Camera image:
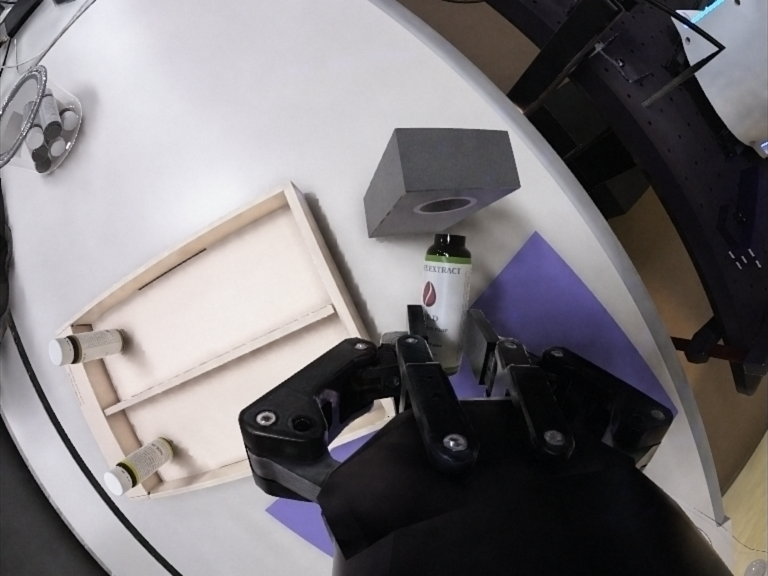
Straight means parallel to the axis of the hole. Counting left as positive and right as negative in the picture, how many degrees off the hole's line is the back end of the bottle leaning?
12.9°
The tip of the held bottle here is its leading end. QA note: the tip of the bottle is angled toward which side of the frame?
Right
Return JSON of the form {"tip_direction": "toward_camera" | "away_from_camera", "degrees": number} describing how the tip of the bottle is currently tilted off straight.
{"tip_direction": "toward_camera", "degrees": 4.6}
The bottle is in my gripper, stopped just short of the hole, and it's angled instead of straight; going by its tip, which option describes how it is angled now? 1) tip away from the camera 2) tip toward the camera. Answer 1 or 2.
2
